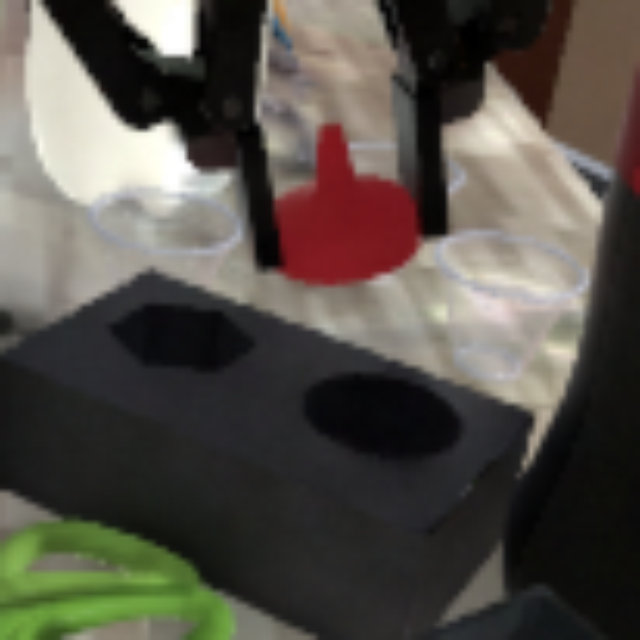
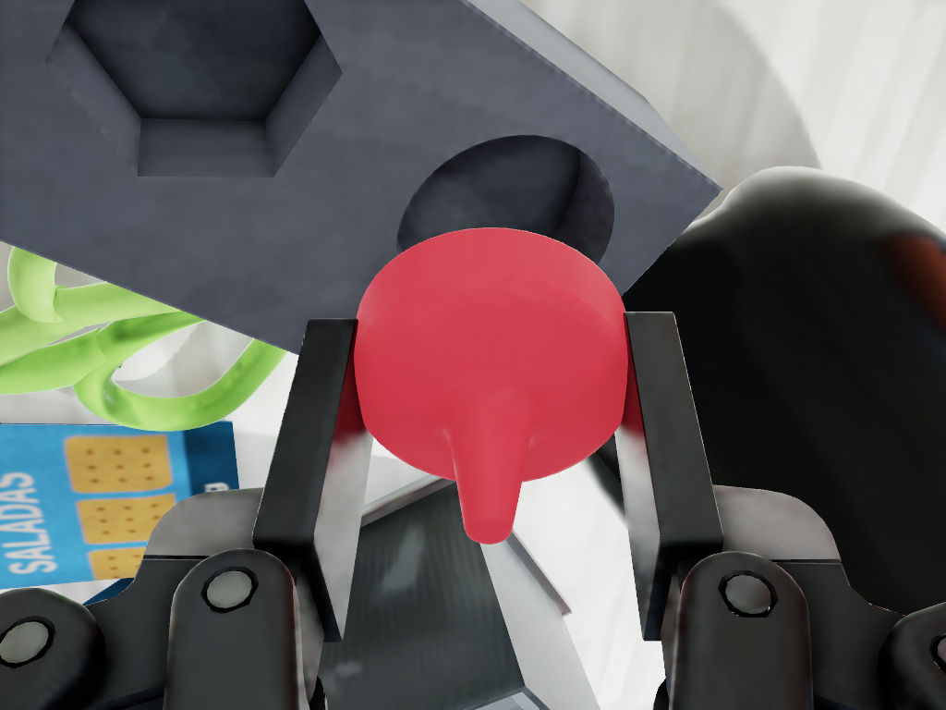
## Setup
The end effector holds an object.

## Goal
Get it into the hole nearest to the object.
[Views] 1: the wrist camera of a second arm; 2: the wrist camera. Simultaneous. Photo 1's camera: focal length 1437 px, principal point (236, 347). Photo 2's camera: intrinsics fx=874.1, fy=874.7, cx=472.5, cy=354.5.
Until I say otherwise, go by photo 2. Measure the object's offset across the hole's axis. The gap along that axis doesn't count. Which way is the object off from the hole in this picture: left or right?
left
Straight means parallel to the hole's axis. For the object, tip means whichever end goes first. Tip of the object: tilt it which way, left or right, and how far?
15° to the left
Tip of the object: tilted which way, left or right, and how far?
15° to the right
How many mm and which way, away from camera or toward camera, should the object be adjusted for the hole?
16.9 mm away from the camera.
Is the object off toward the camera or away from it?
toward
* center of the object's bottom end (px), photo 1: (344, 248)
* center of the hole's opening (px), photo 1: (382, 414)
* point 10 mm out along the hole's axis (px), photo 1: (388, 381)
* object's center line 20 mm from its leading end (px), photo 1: (335, 177)
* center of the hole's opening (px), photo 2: (507, 238)
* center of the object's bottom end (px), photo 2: (491, 339)
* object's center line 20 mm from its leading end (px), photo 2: (489, 442)
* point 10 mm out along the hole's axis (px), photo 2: (522, 268)
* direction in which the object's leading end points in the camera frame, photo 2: [0.03, -0.68, 0.73]
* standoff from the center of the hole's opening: 41.8 mm
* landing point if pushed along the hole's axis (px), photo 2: (432, 190)
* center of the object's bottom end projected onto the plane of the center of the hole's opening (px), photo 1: (320, 388)
